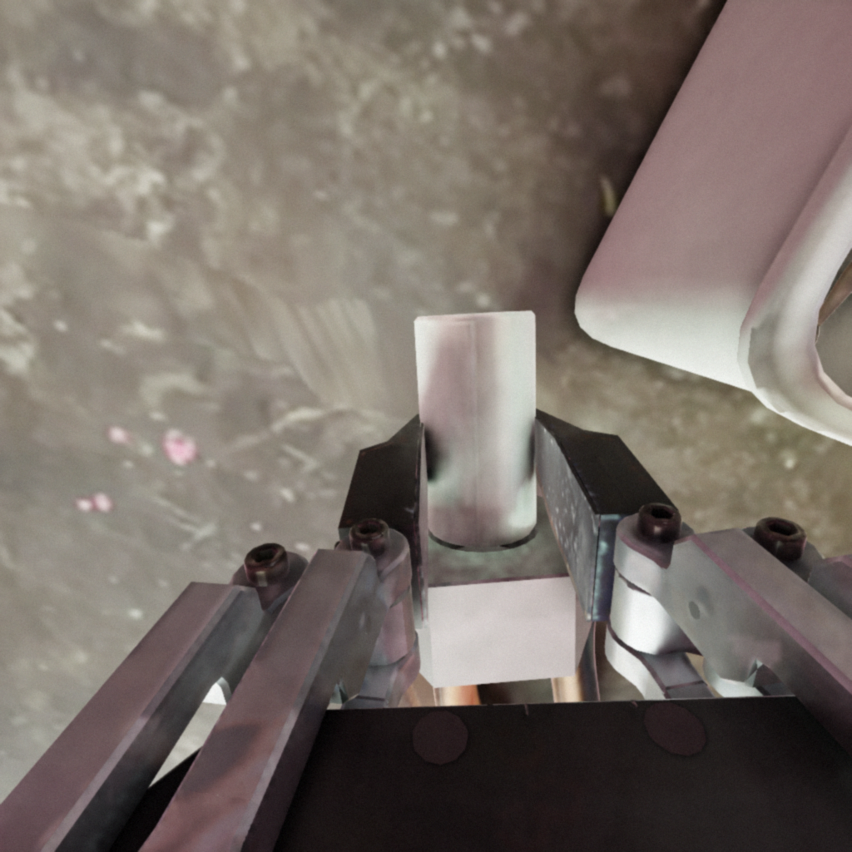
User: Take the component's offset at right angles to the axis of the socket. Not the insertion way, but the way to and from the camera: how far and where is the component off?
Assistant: 1.5 mm too close to the camera
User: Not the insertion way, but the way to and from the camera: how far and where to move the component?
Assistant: 1.5 mm farther from the camera
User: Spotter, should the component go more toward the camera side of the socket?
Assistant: No
